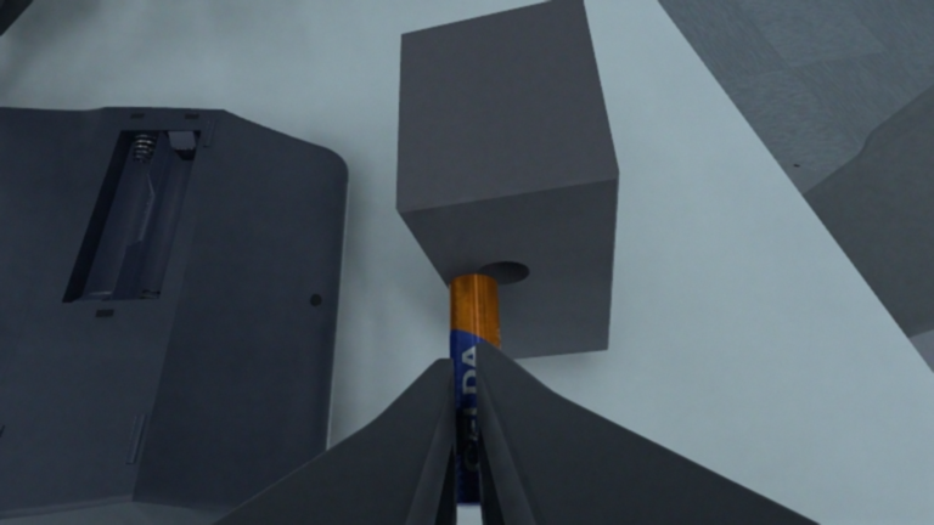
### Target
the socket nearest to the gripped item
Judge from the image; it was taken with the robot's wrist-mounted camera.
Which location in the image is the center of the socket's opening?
(502, 273)

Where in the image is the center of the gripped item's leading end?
(472, 278)

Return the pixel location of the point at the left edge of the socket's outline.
(475, 275)

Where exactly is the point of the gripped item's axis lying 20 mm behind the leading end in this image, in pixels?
(475, 370)

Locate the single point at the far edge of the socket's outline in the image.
(502, 284)

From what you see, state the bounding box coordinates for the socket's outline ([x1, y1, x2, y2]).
[475, 261, 529, 284]

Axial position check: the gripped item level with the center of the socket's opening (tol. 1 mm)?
yes

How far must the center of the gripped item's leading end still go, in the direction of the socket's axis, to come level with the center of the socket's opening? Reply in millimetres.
0.0 mm

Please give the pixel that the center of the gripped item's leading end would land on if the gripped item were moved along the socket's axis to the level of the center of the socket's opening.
(472, 278)

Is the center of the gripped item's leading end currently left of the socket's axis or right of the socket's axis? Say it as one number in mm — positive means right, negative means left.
-6.4

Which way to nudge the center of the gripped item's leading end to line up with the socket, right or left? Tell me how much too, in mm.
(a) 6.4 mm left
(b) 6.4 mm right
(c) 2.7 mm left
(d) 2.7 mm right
b
